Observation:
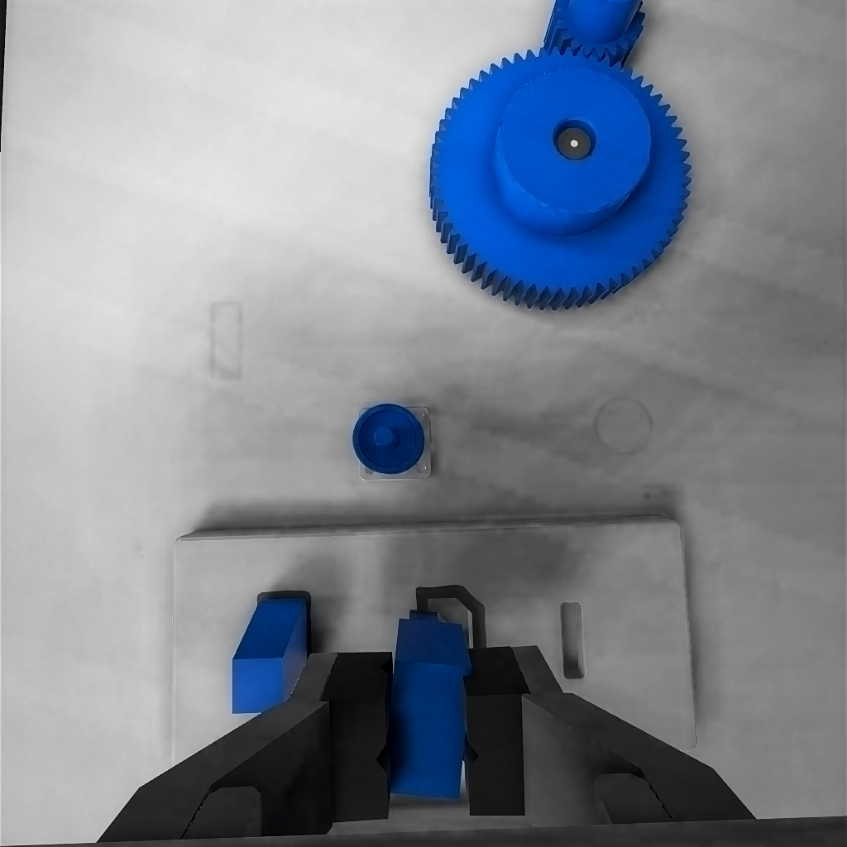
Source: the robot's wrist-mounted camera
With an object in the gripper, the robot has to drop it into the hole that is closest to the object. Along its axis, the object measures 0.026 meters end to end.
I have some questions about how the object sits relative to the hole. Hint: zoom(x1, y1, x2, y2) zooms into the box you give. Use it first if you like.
zoom(320, 590, 560, 830)
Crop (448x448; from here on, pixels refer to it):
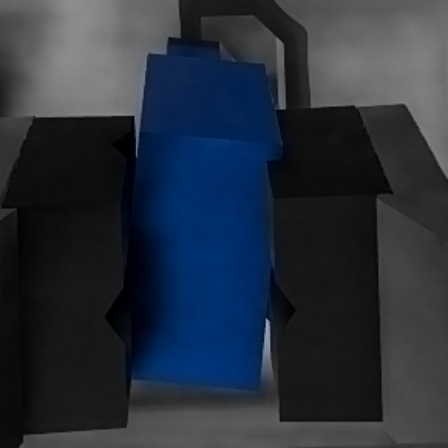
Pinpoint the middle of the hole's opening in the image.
(244, 95)
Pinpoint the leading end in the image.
(195, 111)
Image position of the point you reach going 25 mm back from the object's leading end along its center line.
(199, 253)
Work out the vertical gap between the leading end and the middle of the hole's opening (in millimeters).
3.1 mm
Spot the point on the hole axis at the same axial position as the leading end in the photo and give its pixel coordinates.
(246, 106)
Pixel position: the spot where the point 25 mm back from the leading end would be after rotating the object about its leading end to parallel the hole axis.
(198, 235)
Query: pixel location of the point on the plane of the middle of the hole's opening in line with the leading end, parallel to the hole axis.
(195, 100)
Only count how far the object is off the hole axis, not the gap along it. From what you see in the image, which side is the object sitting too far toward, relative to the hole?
The left
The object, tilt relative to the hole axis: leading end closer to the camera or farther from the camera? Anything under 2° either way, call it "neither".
closer
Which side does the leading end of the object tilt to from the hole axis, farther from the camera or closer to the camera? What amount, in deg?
closer, 4°
